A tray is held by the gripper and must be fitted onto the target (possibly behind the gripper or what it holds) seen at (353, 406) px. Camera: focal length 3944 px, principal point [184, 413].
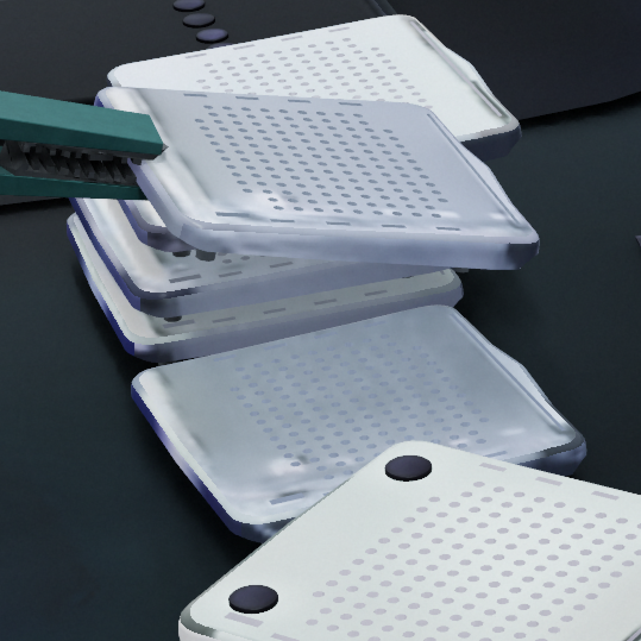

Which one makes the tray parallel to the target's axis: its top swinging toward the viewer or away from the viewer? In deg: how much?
3° toward

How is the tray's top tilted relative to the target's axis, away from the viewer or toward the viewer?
Away

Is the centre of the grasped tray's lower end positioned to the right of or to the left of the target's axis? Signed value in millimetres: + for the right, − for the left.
-14

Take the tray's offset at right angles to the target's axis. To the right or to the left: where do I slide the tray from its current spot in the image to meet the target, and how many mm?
To the right, 14 mm

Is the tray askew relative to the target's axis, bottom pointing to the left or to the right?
Left

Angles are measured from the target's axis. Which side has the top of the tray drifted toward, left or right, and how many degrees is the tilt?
Right, 14°

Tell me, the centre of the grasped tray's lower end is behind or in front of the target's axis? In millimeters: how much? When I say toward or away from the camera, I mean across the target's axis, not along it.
10 mm behind

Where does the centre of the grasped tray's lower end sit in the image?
[297, 212]

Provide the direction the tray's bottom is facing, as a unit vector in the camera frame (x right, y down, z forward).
[-0.16, 0.90, 0.41]

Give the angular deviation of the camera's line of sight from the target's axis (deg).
63

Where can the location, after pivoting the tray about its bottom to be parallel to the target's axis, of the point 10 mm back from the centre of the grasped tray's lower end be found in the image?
[295, 183]

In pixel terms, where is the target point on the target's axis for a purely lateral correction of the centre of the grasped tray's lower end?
[341, 222]

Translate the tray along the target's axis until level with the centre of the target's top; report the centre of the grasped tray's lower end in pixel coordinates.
[310, 394]
